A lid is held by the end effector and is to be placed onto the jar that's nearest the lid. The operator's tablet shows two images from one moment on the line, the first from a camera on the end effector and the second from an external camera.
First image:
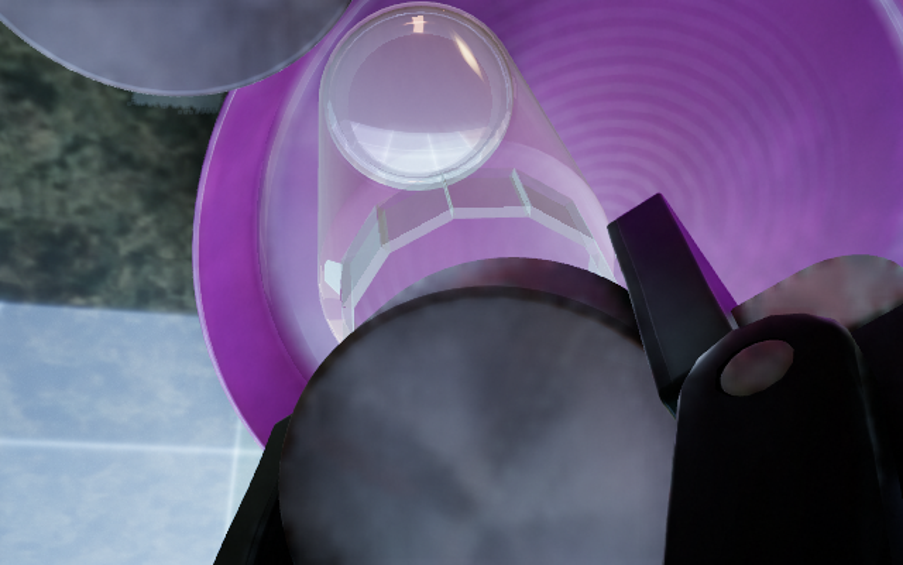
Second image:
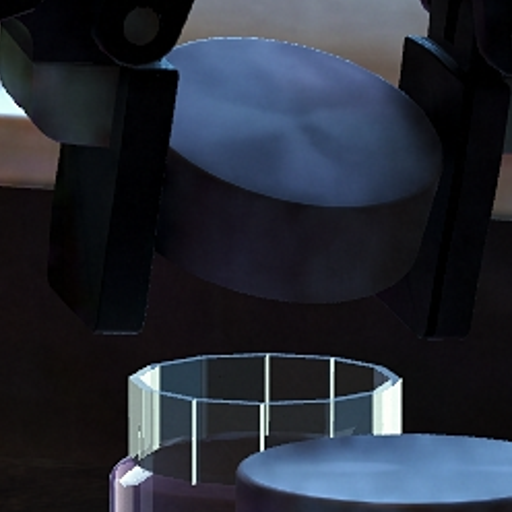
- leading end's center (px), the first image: (517, 453)
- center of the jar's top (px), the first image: (483, 333)
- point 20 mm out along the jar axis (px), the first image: (511, 435)
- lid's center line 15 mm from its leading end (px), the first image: (497, 517)
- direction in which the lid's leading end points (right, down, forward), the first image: [0.20, -0.21, 0.96]
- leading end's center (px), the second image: (264, 213)
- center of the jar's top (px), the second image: (265, 378)
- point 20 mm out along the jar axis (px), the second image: (265, 233)
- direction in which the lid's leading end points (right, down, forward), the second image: [-0.21, 0.81, 0.55]
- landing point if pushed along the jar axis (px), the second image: (264, 377)
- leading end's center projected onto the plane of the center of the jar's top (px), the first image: (484, 334)

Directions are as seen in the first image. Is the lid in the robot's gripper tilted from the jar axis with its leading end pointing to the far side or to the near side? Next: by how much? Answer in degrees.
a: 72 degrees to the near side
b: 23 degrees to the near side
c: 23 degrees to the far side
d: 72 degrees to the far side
c

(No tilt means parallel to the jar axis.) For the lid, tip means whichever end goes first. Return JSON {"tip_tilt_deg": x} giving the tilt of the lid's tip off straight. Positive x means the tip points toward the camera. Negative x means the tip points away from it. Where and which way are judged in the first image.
{"tip_tilt_deg": -23}

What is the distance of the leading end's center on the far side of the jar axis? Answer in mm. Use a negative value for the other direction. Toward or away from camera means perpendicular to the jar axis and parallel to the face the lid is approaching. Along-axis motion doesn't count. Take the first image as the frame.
0.2

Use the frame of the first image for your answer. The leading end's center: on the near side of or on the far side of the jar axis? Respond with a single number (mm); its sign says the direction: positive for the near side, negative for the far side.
-0.2

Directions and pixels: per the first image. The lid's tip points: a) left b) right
b

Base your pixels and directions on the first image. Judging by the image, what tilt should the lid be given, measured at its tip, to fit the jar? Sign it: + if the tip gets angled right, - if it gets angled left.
-13°
